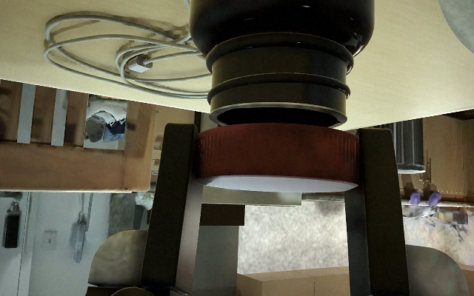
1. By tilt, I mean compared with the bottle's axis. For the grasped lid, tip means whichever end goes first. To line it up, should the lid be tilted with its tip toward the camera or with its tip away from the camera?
Tilt it 3.1° with its tip toward the camera.

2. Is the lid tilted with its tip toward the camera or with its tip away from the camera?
It's tilted 3.1° with its tip away from the camera.

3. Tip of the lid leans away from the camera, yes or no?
Yes
